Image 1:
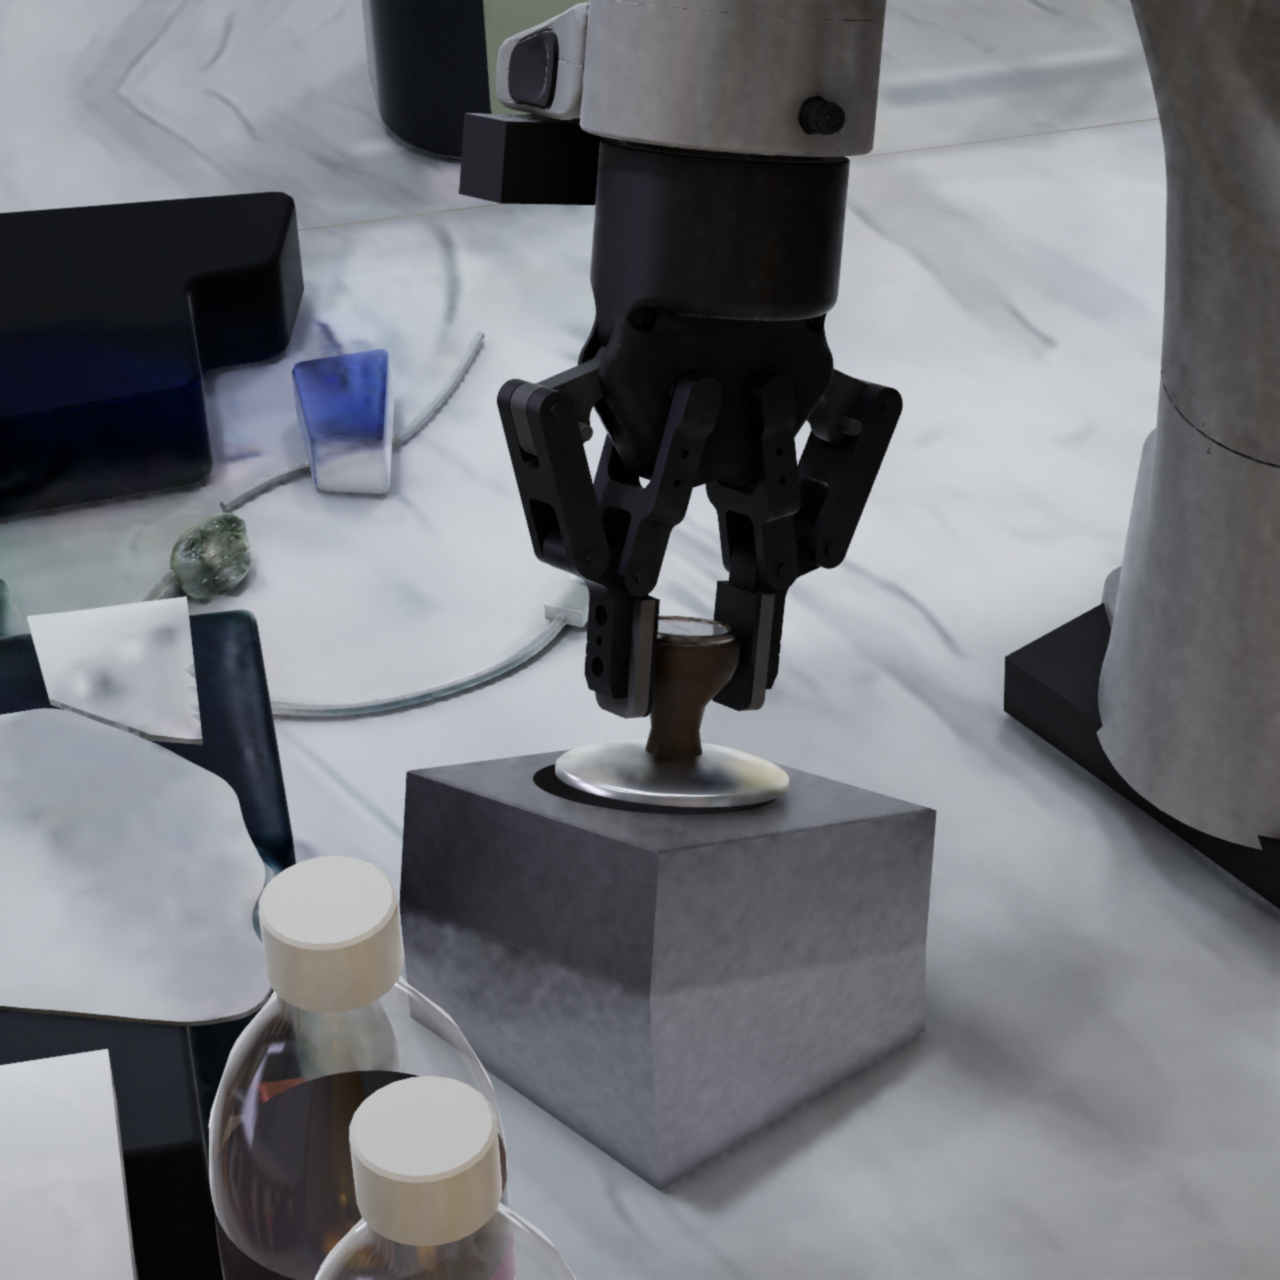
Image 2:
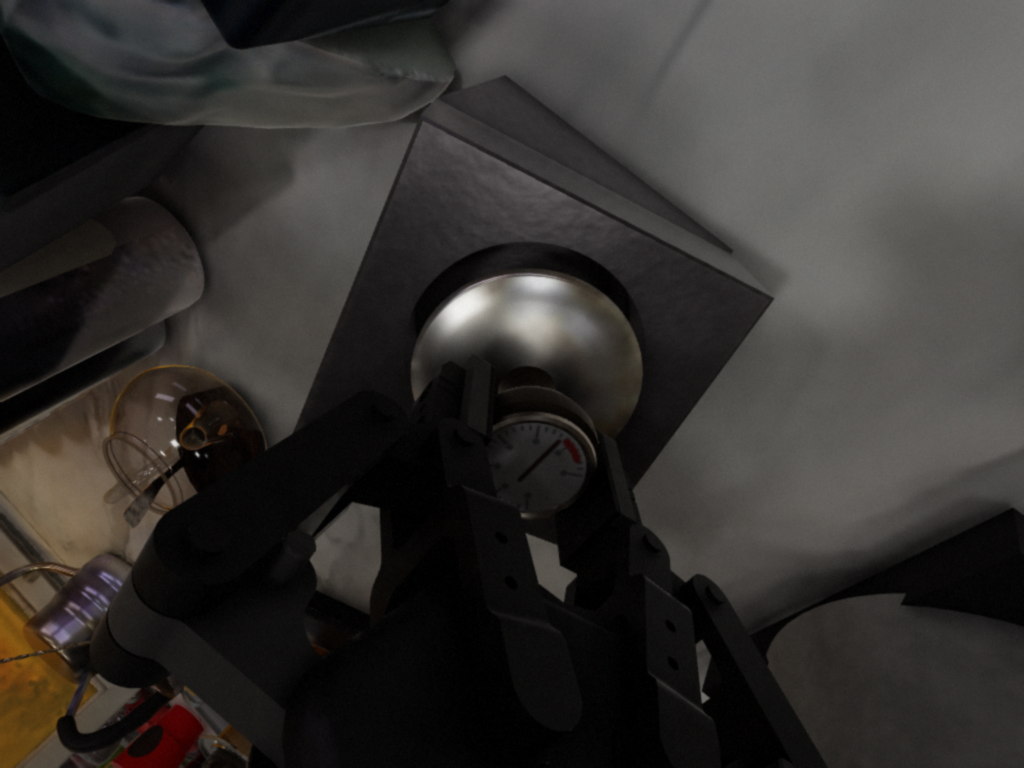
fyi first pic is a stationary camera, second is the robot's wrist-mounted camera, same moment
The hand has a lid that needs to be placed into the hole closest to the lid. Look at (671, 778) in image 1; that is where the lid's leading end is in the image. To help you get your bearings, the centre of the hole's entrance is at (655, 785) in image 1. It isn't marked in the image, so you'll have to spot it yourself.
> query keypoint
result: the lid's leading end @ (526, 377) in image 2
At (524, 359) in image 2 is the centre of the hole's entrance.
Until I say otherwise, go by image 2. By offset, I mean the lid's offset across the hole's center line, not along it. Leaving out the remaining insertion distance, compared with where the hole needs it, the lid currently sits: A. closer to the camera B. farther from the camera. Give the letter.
B
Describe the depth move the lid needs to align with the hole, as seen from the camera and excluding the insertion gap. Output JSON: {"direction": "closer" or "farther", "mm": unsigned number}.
{"direction": "closer", "mm": 5.0}
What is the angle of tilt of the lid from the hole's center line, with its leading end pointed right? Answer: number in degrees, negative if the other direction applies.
0
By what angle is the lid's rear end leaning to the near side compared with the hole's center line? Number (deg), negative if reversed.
0
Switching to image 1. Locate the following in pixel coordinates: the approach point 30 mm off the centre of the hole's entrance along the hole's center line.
(662, 690)
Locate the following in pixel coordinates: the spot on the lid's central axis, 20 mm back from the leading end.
(676, 715)
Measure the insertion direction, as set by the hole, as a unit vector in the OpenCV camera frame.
[-0.06, 0.98, 0.19]
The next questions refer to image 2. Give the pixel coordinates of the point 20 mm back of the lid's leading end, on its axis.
(528, 411)
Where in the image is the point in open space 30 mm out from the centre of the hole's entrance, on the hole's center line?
(527, 409)
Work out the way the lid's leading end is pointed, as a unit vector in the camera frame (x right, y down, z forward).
[0.00, -0.49, 0.87]
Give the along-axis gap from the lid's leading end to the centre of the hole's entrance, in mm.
2.8 mm
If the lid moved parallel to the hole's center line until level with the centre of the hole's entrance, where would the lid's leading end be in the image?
(526, 373)
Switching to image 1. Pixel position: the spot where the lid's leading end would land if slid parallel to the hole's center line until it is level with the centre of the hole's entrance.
(671, 787)
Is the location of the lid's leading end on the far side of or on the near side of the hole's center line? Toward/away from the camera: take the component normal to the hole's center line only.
near side
